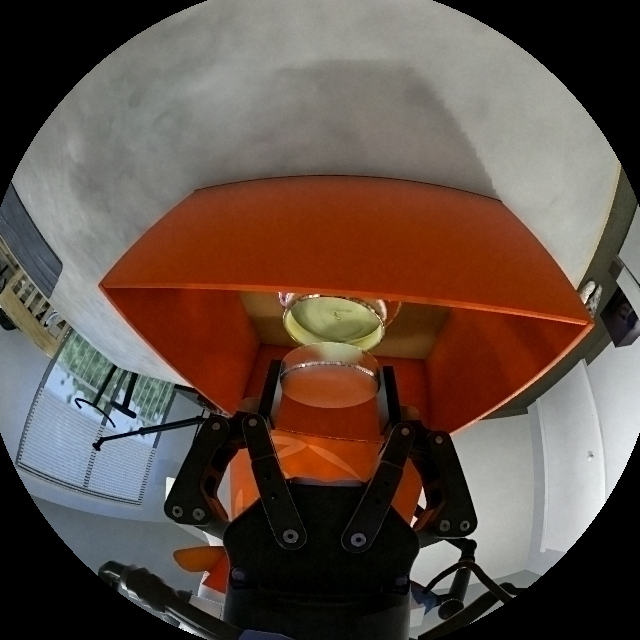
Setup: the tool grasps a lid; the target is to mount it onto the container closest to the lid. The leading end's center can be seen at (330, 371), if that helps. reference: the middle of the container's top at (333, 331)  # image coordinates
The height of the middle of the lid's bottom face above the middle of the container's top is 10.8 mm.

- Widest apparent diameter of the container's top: 103 px
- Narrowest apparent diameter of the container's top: 61 px
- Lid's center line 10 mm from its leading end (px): (329, 385)
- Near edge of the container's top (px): (338, 295)
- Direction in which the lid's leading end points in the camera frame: [0.05, -0.73, 0.68]
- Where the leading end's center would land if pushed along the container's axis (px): (332, 357)
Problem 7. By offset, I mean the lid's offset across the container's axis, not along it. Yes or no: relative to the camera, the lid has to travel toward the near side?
Yes
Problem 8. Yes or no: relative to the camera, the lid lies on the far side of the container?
Yes
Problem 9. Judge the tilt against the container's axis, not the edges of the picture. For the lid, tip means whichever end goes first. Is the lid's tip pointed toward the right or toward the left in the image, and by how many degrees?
Toward the left, 6°
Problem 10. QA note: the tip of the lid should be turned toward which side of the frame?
Right
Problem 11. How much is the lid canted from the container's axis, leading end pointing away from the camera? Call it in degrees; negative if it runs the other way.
5
